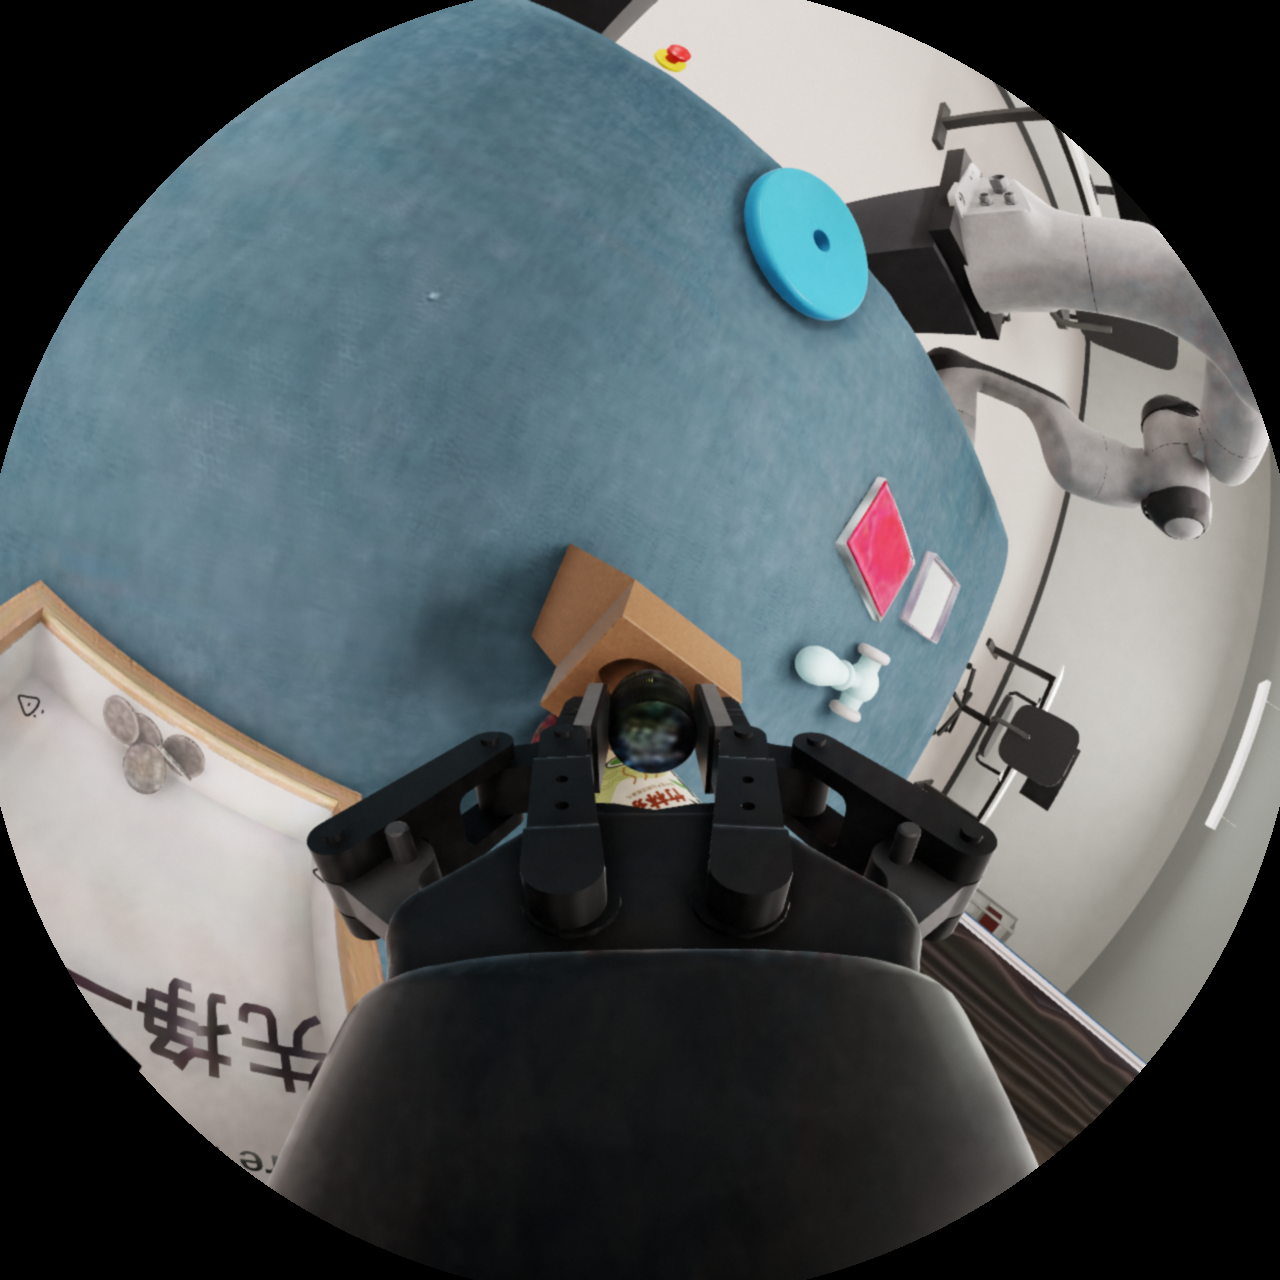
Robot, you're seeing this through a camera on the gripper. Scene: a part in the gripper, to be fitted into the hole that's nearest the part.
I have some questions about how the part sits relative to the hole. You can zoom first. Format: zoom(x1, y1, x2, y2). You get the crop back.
zoom(490, 600, 740, 850)
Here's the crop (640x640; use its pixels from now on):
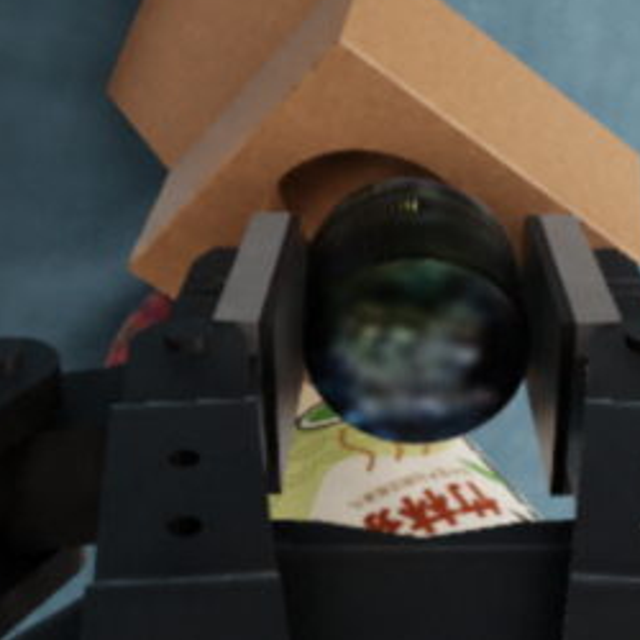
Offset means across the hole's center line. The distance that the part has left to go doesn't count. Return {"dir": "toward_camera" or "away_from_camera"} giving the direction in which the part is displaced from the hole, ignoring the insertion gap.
{"dir": "toward_camera"}
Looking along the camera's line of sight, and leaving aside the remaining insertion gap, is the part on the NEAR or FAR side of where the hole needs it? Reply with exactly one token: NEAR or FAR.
NEAR
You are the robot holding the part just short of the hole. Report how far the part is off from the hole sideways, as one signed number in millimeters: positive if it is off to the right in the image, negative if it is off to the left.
+6 mm
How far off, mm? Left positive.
-6 mm
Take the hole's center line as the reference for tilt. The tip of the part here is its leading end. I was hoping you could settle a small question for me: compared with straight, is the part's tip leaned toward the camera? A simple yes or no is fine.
No
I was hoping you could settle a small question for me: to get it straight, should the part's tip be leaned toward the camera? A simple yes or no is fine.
Yes
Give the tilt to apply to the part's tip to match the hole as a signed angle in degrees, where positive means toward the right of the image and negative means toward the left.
+7.3°
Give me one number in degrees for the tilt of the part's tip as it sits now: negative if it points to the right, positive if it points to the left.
+7.3°
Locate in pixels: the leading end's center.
(412,270)
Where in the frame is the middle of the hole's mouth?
(371,244)
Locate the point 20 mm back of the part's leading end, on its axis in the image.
(416,356)
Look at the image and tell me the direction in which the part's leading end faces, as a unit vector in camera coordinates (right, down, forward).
[-0.01, -0.42, 0.91]
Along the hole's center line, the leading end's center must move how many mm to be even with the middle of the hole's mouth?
7 mm
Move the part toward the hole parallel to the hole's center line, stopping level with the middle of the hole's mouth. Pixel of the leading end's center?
(418,237)
